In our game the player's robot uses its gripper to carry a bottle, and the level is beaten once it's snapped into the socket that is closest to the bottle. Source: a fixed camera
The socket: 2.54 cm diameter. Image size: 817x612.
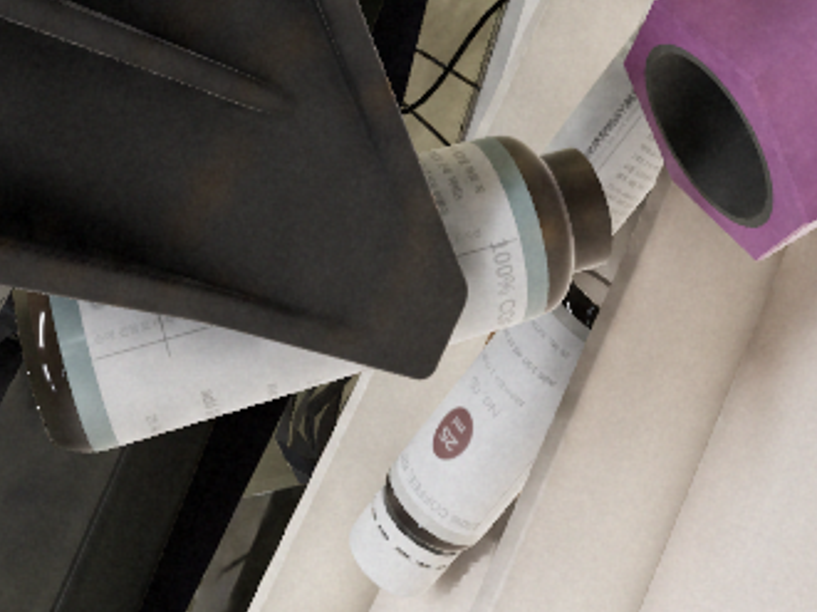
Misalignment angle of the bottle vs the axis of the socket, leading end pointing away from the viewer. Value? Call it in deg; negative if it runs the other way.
6
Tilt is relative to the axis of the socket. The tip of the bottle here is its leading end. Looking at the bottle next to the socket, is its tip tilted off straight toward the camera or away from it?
Its tip is tilted off away from the camera.
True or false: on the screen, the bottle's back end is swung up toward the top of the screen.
True
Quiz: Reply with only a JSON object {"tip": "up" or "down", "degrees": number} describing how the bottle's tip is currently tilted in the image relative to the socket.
{"tip": "down", "degrees": 13}
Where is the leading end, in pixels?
(584, 206)
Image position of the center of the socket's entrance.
(705, 136)
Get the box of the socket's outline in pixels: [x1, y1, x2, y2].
[650, 52, 766, 219]
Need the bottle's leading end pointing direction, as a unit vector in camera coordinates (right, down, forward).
[0.93, -0.24, 0.26]
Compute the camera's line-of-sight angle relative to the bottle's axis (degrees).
69 degrees
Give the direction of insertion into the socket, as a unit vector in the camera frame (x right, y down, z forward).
[0.86, -0.47, 0.19]
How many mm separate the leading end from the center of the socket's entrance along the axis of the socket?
19.8 mm
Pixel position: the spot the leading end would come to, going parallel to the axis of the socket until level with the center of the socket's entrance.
(707, 136)
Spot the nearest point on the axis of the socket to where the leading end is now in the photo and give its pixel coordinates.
(582, 206)
